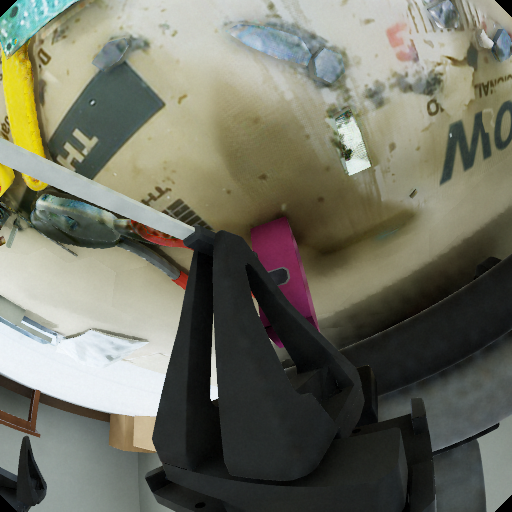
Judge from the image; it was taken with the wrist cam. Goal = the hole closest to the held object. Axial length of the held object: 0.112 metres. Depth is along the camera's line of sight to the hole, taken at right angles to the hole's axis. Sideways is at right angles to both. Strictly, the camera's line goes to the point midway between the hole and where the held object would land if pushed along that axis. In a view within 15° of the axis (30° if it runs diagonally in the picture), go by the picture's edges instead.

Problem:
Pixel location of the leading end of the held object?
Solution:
x=251, y=261
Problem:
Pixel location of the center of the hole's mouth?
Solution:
x=276, y=277
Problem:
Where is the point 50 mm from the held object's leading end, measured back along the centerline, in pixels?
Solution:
x=160, y=222
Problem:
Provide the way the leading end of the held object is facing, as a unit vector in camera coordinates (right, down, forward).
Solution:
[0.57, 0.26, 0.78]
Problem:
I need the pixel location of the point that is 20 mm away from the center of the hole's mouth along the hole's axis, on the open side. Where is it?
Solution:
x=263, y=255
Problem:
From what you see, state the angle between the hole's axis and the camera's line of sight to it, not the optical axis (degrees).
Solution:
38°
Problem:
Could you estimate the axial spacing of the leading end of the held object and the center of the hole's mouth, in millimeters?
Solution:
22.4 mm
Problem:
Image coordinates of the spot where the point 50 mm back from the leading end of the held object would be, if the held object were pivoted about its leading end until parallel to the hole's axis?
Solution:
x=195, y=173
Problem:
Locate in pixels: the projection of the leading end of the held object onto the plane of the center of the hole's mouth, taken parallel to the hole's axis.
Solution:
x=267, y=285
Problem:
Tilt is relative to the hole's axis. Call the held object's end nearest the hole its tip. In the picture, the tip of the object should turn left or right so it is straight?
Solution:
left
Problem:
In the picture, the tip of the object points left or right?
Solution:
right
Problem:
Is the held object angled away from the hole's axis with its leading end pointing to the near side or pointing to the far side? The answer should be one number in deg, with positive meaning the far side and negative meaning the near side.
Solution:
+11
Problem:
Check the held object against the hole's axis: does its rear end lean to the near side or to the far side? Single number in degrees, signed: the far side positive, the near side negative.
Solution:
-11
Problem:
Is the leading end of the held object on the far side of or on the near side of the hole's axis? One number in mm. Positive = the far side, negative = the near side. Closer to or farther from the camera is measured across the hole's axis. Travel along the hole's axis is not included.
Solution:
-1.9
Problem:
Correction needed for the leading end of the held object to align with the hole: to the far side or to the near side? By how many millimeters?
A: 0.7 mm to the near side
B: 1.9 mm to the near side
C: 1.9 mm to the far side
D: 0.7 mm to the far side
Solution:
C
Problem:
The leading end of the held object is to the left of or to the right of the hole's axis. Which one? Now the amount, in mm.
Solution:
Left, 6.1 mm
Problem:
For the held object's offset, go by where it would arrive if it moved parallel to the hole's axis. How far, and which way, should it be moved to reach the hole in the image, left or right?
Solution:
6.1 mm right
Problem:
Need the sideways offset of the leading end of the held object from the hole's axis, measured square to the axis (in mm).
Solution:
6.4 mm
